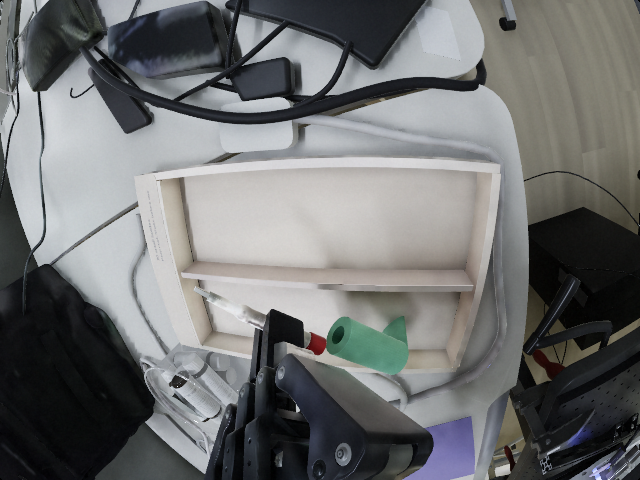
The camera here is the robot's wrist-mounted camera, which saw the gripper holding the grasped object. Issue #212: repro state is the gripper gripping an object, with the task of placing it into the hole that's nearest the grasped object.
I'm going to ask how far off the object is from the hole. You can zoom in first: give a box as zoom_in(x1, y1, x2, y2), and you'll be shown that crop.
zoom_in(270, 330, 370, 430)
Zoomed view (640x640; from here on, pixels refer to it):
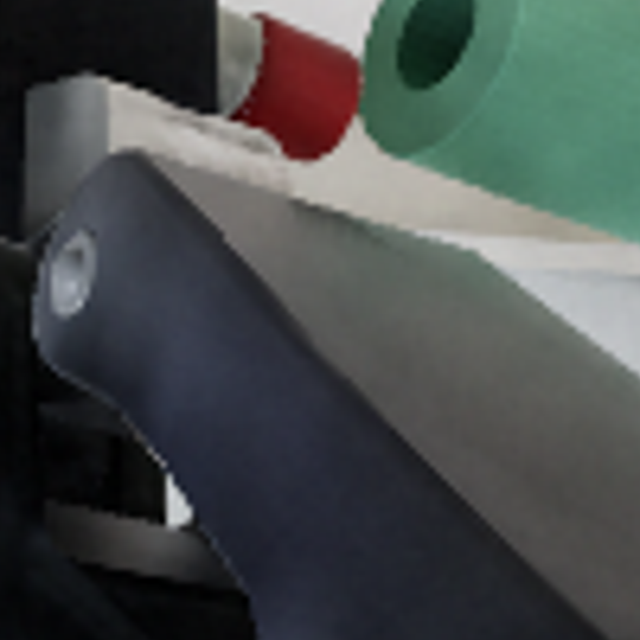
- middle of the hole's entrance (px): (435, 32)
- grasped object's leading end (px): (337, 110)
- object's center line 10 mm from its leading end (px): (247, 75)
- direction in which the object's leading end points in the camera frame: [0.82, 0.48, 0.32]

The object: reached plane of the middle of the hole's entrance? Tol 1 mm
no
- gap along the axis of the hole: 13.7 mm
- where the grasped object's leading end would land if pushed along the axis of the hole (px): (450, 154)

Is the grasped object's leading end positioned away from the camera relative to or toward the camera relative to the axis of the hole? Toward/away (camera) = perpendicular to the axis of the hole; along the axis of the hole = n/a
toward

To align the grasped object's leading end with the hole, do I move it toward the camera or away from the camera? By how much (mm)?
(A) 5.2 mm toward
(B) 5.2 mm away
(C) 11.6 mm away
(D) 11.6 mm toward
C
